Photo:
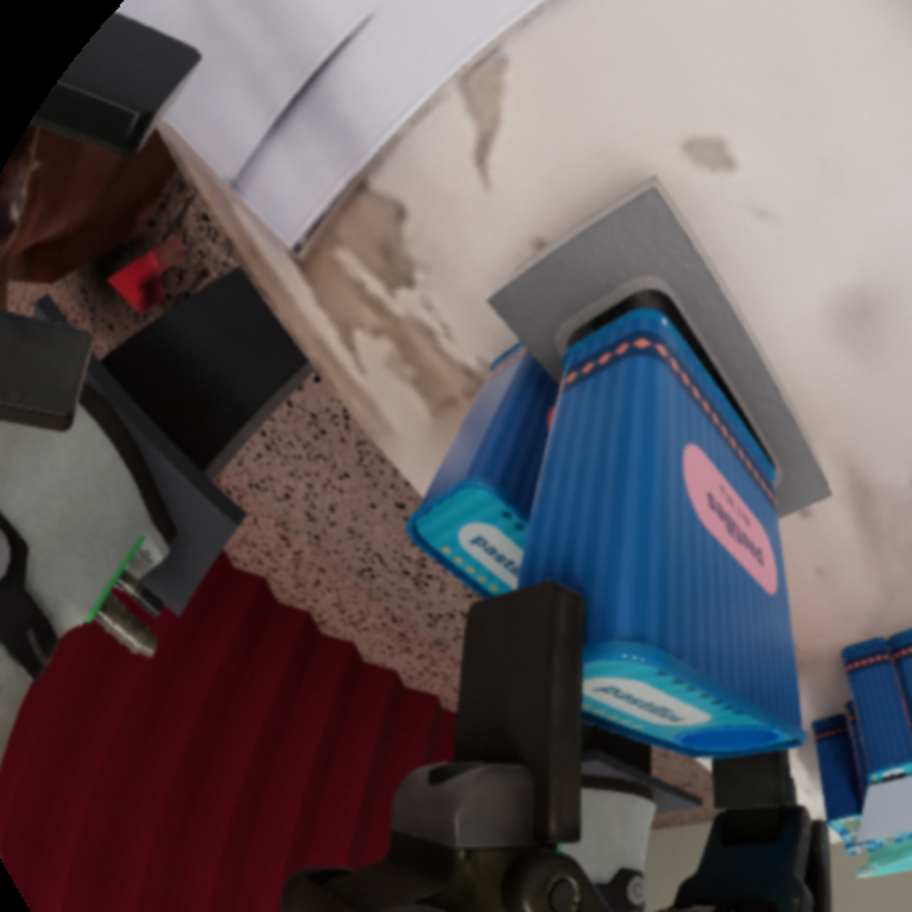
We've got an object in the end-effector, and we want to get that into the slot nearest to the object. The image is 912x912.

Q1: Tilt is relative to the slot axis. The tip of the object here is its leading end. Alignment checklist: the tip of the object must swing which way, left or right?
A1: left

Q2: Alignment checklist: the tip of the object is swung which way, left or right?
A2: right

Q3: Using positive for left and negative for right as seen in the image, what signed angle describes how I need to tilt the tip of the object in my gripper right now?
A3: 1.8°

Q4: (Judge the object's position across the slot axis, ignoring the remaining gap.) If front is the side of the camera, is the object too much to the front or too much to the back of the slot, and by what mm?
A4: Too much to the front, 2 mm.

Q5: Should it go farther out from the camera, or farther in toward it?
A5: Farther out from the camera, 2 mm.

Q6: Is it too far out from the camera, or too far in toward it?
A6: Too far in toward the camera, 2 mm.

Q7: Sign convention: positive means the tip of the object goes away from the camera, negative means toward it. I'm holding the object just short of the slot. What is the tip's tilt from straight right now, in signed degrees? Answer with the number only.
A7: -9.8

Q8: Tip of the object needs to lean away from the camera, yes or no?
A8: Yes

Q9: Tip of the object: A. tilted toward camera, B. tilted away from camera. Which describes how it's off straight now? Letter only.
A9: A
